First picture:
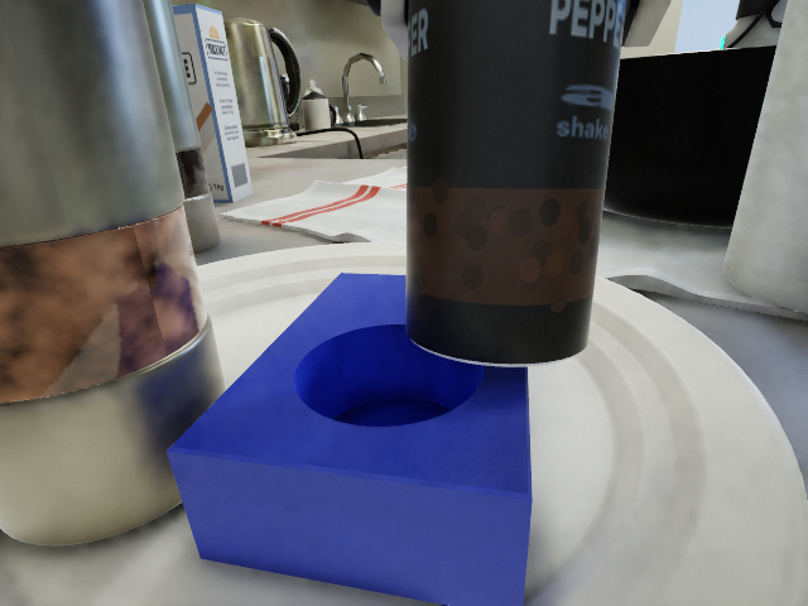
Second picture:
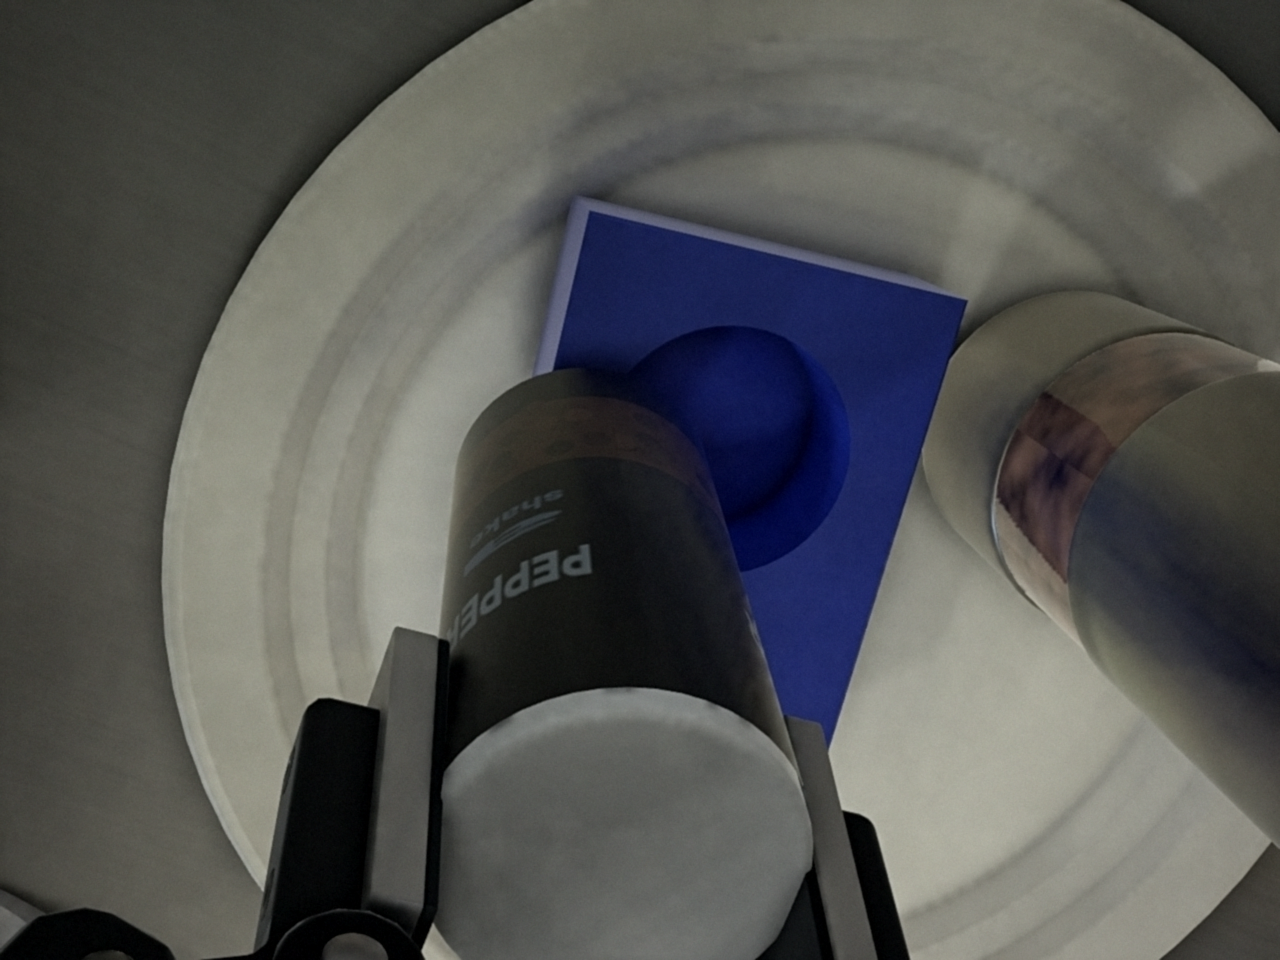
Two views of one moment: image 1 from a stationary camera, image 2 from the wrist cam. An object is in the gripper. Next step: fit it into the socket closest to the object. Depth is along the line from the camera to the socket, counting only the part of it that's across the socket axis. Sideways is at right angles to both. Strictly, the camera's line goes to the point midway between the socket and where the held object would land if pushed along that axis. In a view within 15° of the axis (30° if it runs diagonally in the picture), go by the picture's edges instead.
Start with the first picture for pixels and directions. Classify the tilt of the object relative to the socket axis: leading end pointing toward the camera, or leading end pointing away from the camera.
toward
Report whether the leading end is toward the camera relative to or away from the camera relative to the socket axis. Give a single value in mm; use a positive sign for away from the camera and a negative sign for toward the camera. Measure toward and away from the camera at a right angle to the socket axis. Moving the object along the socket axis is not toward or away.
4.5
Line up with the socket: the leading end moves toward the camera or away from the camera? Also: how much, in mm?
toward, 4.5 mm
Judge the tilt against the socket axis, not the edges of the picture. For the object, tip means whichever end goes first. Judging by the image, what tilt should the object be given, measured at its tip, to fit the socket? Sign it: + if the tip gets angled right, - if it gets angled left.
2.3°
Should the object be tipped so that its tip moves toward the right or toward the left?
Its tip should move toward the right.
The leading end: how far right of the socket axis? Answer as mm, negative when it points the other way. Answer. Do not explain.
23.6
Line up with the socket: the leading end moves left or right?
left
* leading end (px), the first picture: (493, 334)
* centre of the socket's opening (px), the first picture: (389, 366)
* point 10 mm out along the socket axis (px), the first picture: (386, 326)
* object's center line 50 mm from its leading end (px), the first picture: (507, 96)
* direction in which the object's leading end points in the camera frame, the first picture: [-0.01, 0.97, 0.26]
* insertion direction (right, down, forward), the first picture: [0.05, 0.91, 0.40]
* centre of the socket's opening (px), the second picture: (724, 453)
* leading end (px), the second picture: (581, 483)
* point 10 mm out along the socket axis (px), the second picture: (737, 471)
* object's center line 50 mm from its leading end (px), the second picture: (598, 662)
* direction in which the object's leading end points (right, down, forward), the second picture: [-0.08, -0.44, 0.89]
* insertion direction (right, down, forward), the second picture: [-0.14, -0.29, 0.95]
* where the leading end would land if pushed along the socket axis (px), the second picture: (578, 473)
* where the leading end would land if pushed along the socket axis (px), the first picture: (492, 355)
